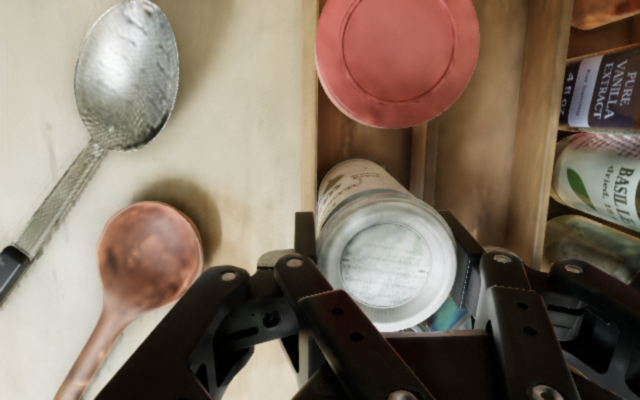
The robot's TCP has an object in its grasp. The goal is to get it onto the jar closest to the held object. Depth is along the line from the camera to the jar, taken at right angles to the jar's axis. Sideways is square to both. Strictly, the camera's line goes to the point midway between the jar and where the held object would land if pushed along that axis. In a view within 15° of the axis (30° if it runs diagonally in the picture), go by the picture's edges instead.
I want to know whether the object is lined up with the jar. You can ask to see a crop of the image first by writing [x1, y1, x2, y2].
[280, 150, 510, 380]
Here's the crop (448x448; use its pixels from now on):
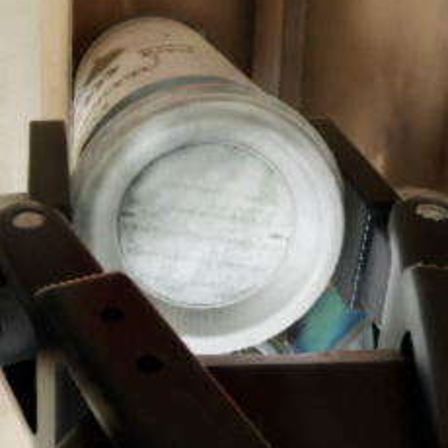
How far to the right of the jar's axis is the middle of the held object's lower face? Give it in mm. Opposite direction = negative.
0
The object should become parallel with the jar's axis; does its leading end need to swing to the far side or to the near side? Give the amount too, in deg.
far side, 4°
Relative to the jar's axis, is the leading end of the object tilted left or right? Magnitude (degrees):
0°
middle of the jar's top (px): [193, 196]
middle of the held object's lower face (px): [203, 219]
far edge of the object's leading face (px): [251, 334]
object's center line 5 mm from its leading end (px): [208, 231]
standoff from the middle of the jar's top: 19 mm
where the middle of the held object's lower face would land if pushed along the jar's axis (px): [189, 187]
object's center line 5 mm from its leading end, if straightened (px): [207, 229]
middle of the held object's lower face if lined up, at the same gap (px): [207, 230]
